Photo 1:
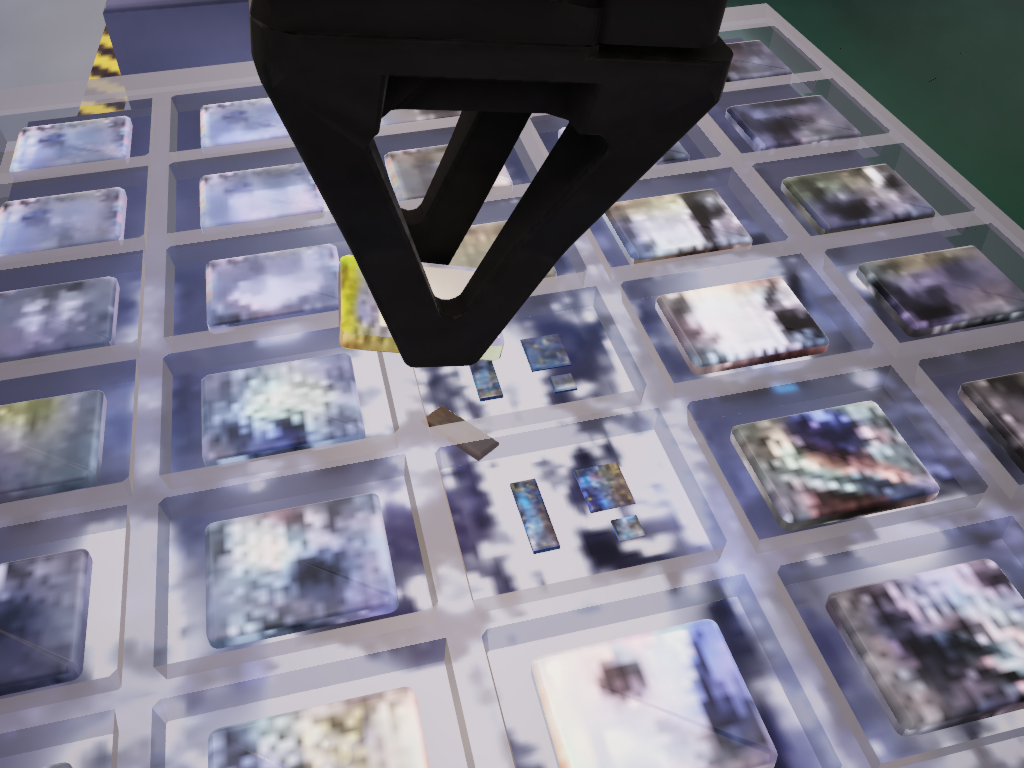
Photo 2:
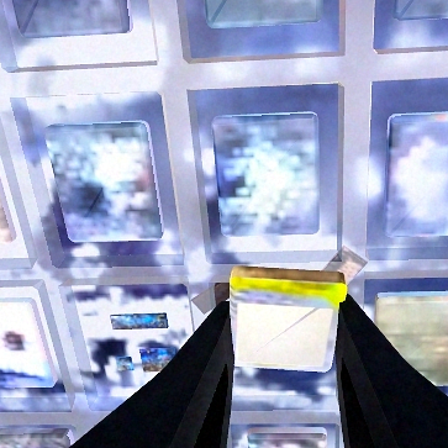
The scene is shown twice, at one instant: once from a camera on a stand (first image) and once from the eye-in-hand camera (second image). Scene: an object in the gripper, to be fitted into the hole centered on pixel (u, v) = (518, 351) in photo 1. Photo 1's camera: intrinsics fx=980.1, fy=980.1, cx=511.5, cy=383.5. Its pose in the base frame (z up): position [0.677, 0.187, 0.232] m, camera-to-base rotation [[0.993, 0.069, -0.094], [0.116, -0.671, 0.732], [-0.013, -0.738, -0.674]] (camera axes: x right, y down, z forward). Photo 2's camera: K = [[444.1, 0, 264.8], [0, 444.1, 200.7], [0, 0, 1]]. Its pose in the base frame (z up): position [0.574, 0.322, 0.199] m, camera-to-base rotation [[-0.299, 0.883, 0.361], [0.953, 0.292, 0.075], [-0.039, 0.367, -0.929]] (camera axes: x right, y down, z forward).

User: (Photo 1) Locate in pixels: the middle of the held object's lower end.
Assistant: (417, 316)
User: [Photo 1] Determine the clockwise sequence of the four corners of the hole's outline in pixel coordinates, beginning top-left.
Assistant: (399, 316), (596, 285), (648, 388), (427, 427)
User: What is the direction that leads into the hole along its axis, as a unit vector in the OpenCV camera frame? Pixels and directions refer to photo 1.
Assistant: [0.01, 0.74, 0.67]
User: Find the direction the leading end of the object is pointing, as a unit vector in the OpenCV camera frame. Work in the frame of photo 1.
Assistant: [-0.22, 0.75, 0.63]
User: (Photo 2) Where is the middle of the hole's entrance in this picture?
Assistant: (277, 349)
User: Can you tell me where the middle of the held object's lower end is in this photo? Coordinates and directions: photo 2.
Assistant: (284, 313)
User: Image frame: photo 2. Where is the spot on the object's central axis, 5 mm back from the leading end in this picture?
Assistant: (284, 329)
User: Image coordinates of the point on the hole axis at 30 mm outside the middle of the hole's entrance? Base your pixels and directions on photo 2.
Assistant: (276, 438)
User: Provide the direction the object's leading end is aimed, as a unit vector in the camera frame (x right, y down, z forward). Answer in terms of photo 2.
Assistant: [0.04, -0.57, 0.82]
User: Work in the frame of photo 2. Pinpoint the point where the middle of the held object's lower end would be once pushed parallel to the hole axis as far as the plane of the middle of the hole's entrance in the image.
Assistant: (284, 287)
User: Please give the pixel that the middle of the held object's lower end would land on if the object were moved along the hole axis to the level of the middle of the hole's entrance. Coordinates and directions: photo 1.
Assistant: (421, 359)
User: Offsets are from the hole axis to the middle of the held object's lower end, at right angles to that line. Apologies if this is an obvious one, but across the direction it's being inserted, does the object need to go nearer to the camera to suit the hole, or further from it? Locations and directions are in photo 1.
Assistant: further
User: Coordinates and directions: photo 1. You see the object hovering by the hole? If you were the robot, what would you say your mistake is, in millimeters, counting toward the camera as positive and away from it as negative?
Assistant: +1.0 mm
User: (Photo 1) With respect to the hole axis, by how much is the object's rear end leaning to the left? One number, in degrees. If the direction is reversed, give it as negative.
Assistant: -13
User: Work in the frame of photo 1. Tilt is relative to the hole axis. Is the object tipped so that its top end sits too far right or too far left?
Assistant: right
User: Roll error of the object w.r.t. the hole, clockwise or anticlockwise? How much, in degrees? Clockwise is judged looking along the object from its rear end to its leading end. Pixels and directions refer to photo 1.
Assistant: clockwise, 6 degrees
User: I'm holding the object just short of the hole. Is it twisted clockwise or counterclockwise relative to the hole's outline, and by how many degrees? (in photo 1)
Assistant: Clockwise, 6 degrees.
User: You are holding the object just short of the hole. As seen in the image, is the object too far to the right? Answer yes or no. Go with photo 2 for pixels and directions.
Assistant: Yes
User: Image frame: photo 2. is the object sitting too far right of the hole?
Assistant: yes
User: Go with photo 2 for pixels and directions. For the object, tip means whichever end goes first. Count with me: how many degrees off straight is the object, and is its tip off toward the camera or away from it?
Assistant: 13 degrees, toward the camera.
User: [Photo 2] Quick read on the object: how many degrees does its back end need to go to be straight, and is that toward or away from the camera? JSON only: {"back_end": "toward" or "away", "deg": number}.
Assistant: {"back_end": "toward", "deg": 13}
